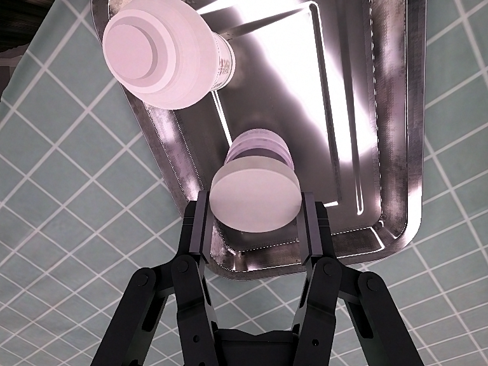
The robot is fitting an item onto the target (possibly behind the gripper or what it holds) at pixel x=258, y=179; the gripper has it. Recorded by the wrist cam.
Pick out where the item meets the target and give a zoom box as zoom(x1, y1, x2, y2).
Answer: zoom(160, 130, 320, 290)
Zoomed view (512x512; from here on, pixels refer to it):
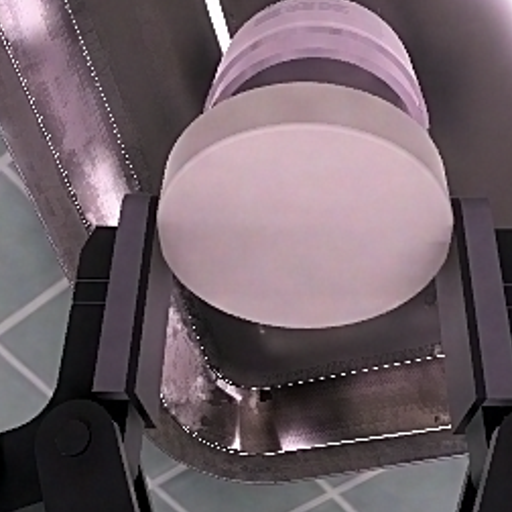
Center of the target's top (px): (313, 159)
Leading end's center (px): (303, 195)
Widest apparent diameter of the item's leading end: 281 px
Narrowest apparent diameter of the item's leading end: 202 px
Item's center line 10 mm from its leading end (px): (303, 234)
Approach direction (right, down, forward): [0.06, -0.43, 0.90]
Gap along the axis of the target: 8.7 mm
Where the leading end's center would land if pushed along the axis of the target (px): (304, 175)
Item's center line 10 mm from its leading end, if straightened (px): (302, 221)
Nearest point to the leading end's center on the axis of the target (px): (313, 178)

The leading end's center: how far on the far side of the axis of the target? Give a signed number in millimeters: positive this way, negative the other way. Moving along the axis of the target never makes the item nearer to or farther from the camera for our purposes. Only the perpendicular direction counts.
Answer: 3.6

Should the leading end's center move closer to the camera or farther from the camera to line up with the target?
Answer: Closer

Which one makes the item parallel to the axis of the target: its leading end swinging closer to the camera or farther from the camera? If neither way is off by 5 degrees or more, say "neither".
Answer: Farther

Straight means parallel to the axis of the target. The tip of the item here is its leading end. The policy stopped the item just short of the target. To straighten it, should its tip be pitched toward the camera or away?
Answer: Its tip should be pitched away from the camera.
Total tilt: 17 degrees
